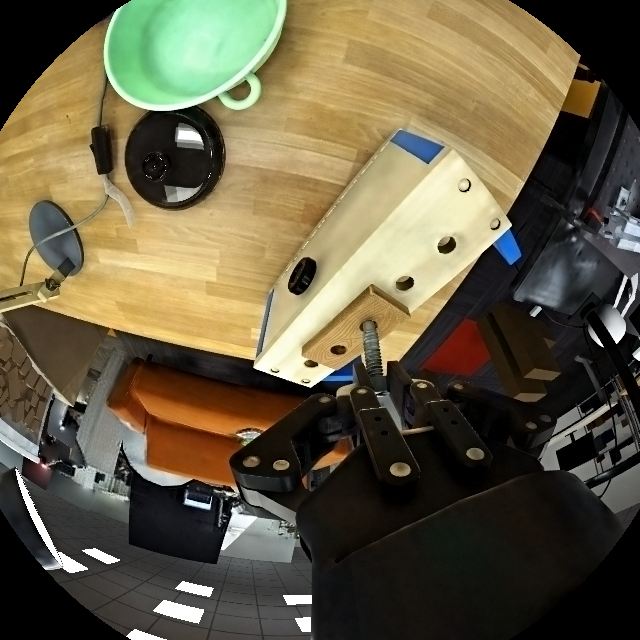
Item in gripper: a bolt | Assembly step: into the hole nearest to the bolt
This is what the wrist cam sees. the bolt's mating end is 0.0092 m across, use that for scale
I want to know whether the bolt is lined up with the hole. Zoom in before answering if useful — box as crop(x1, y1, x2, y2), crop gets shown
crop(310, 300, 410, 400)
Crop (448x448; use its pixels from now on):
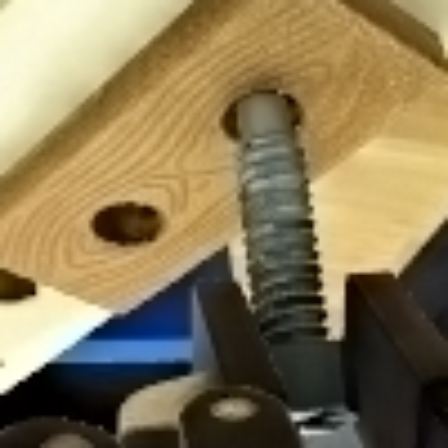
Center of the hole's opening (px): [262, 119]
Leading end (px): [262, 103]
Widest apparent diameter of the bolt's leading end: 52 px
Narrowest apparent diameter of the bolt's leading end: 25 px
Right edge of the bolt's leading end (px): [288, 99]
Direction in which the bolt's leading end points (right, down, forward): [-0.03, -0.87, 0.50]
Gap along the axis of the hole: 2.5 mm
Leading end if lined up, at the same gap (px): [264, 130]
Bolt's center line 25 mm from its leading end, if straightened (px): [280, 230]
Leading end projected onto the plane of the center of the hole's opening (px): [260, 92]
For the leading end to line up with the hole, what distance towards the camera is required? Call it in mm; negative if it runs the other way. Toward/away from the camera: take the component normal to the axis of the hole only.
-6.7
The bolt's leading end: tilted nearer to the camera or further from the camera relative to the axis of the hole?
Nearer
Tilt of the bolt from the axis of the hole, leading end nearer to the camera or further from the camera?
Nearer
